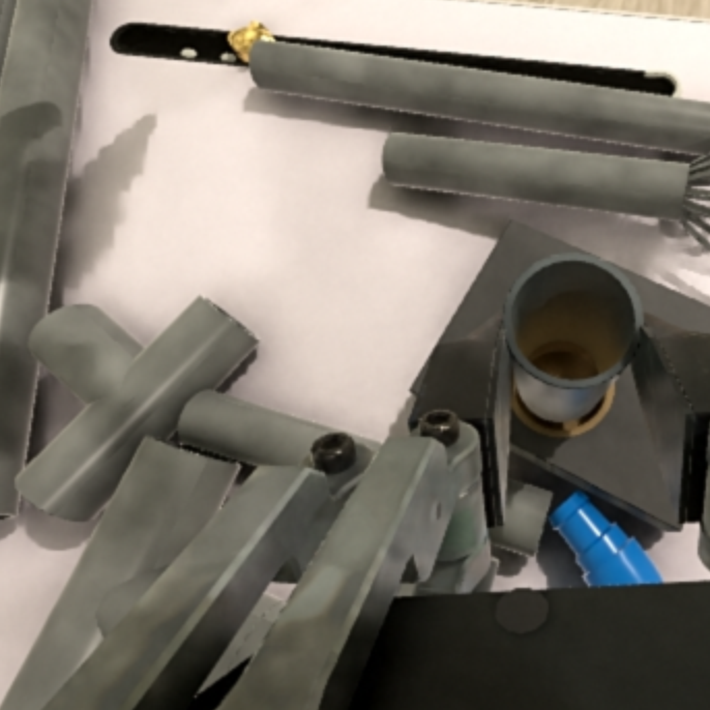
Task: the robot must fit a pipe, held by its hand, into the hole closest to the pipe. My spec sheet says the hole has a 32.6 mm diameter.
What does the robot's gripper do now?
Tilt the pipe's tail end 5° toward the top of the picture, pivoting on its lower end. Then slide it straight in.
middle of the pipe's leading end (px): [560, 377]
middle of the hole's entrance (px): [560, 382]
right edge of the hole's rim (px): [607, 382]
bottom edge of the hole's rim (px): [561, 430]
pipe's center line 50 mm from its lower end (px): [567, 343]
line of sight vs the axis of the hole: 14°
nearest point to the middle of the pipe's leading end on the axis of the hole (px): [560, 376]
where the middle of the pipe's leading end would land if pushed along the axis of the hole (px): [560, 383]
